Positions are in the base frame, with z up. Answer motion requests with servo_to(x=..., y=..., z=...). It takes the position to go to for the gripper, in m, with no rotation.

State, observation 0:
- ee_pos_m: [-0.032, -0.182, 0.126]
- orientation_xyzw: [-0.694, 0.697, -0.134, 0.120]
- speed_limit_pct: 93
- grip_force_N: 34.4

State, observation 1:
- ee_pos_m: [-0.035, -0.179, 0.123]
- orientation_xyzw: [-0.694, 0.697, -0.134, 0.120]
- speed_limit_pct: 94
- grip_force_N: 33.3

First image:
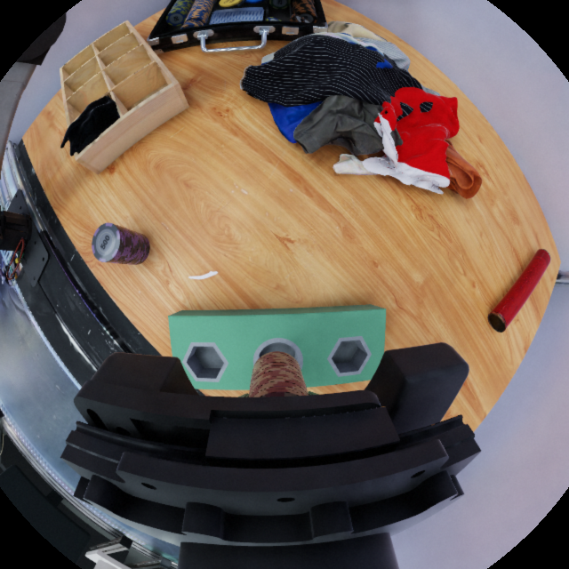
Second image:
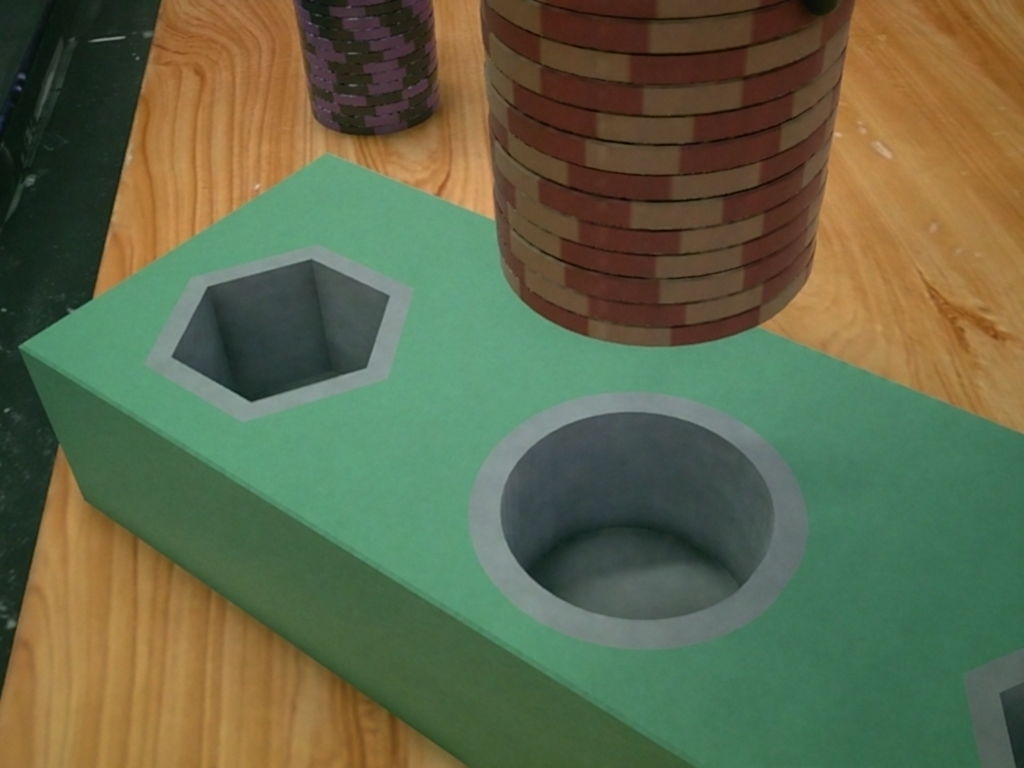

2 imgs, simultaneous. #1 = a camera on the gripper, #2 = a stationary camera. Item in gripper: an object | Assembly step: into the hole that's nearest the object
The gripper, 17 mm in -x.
servo_to(x=-0.052, y=-0.179, z=0.123)
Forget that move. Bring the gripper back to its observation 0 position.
servo_to(x=-0.032, y=-0.182, z=0.126)
